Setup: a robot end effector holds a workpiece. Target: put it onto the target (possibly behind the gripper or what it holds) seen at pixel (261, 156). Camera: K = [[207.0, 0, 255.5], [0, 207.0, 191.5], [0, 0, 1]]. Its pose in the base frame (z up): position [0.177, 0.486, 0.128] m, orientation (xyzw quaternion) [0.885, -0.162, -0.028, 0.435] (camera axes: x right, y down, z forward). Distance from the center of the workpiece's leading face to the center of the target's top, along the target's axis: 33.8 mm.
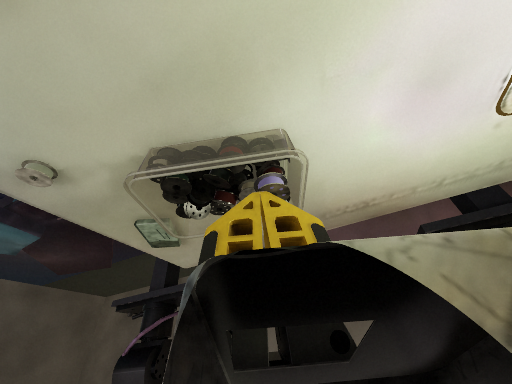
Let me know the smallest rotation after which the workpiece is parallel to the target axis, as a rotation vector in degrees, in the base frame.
[1, -1, 0]

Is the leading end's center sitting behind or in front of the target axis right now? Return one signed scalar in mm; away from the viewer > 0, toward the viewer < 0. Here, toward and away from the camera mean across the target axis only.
-6.5

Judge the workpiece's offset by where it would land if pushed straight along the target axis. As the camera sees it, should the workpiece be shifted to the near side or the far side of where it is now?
the far side

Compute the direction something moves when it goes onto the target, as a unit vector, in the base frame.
[0.00, 0.00, -1.00]

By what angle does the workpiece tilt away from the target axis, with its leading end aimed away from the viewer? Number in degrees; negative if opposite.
1

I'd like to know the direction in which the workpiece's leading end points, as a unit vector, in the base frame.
[-0.01, -0.01, -1.00]

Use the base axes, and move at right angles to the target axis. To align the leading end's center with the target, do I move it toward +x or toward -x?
-x

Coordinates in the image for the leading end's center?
(270, 184)

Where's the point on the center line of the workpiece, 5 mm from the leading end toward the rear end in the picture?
(271, 190)

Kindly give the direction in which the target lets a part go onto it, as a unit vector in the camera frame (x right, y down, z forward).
[-0.09, -0.78, 0.62]

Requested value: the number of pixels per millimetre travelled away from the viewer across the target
1.0

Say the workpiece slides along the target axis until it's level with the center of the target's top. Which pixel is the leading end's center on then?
(264, 148)

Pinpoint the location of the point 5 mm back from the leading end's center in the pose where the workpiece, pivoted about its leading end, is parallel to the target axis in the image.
(271, 190)
